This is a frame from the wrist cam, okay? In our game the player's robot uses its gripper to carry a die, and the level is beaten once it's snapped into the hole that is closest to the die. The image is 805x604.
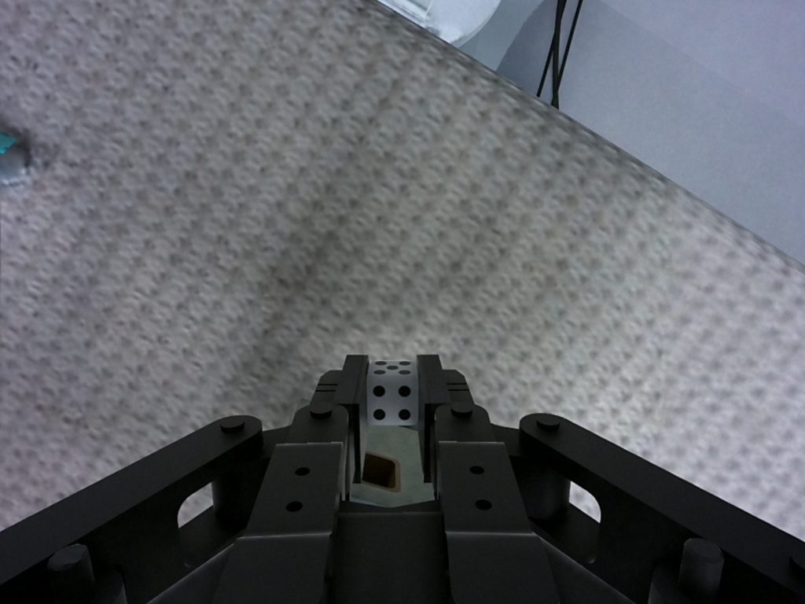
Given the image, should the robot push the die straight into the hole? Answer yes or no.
No. Tilt the die's rear end 17 deg right and 8 deg away from the camera, pivoting on its leading end. Move the die 2.8 mm left and 8.0 mm away from the camera. Then push it straight in.
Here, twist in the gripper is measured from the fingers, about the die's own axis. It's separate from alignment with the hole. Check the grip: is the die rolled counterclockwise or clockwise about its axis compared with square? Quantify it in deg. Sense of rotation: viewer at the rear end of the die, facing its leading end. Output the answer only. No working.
1 deg clockwise
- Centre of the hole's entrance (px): (367, 466)
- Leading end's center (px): (392, 415)
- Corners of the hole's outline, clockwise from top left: (341, 446), (395, 461), (395, 490), (335, 473)
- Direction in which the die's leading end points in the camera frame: [0.00, 0.97, 0.24]
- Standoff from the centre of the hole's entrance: 22.7 mm
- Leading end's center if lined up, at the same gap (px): (387, 404)
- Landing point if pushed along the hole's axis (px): (371, 480)
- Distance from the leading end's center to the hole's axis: 8.5 mm
